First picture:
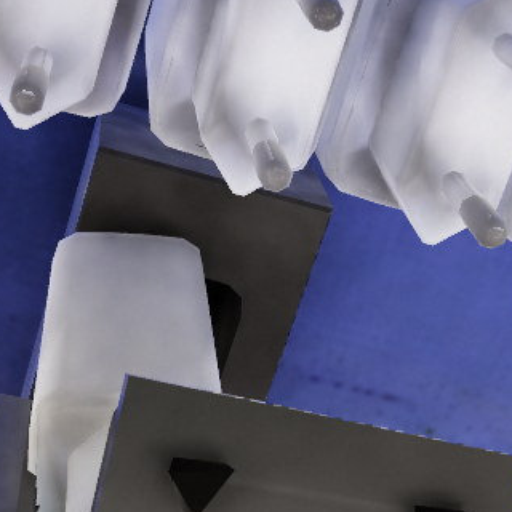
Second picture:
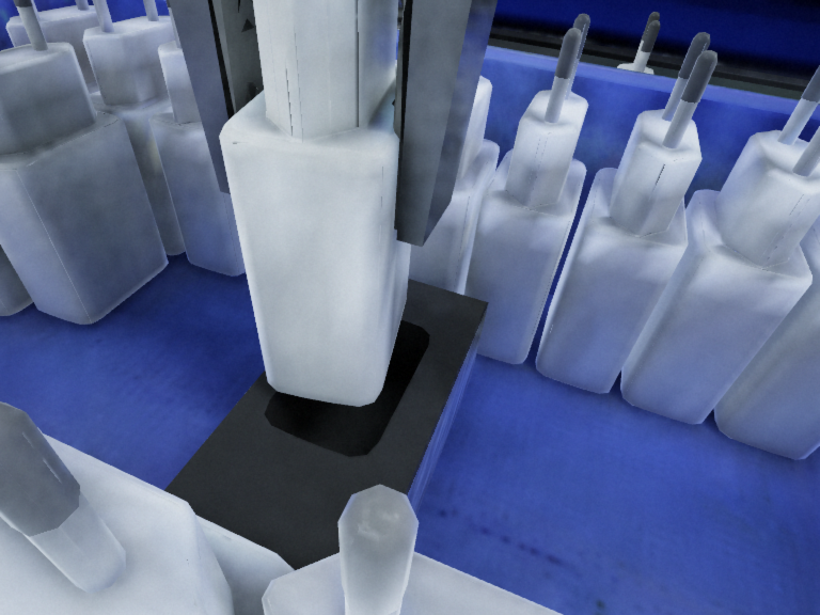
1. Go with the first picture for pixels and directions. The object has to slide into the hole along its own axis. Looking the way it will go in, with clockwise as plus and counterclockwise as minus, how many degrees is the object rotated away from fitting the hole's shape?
-12°
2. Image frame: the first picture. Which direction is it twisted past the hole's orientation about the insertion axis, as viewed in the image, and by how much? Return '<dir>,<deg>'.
counterclockwise,12
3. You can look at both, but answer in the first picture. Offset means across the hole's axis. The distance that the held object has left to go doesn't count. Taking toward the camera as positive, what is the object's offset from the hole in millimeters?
7.9 mm
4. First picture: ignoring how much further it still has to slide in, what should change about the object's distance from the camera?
make it farther
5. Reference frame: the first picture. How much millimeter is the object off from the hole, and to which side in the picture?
3.9 mm to the left
